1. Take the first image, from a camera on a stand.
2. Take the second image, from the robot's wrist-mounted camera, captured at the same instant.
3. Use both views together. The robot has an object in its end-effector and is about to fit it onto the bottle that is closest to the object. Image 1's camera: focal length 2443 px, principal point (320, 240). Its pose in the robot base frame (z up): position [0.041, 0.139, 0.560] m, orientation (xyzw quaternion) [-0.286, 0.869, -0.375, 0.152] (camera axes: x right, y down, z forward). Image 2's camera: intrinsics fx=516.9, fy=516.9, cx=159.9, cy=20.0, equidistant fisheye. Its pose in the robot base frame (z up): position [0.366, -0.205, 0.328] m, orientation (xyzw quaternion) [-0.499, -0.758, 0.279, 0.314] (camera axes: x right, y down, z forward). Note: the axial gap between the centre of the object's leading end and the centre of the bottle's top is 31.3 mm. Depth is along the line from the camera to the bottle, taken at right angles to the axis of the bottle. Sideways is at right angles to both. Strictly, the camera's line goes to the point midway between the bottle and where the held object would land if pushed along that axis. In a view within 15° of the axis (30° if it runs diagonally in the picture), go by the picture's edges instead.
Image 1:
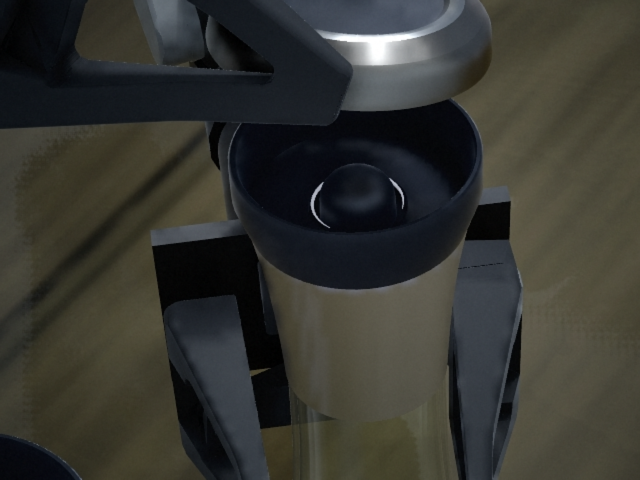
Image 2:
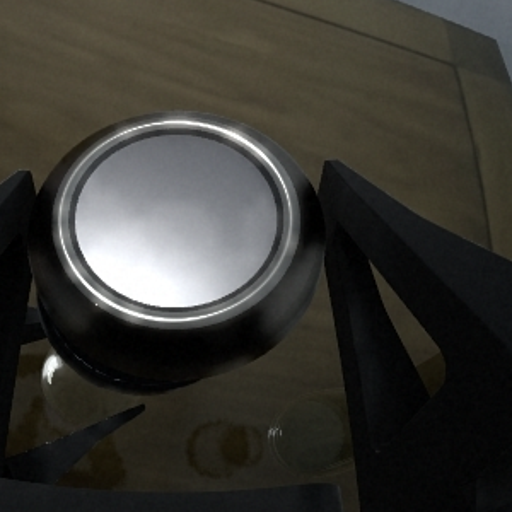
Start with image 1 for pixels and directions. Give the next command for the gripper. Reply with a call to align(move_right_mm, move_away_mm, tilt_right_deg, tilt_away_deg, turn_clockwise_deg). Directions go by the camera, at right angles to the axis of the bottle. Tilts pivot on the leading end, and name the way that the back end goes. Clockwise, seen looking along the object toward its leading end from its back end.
align(0.1, 0.6, -7, -12, 0)
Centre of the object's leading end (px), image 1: (348, 45)
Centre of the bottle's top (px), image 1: (354, 150)
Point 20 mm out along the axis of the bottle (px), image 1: (351, 83)
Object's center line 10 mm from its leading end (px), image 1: (352, 4)
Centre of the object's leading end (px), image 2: (176, 239)
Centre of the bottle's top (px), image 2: (148, 285)
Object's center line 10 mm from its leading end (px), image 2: (176, 217)
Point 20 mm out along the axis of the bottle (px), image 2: (163, 258)
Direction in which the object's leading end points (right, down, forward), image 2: [0.03, 0.78, 0.63]
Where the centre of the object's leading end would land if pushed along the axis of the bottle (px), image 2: (150, 285)
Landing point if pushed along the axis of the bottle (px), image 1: (354, 152)
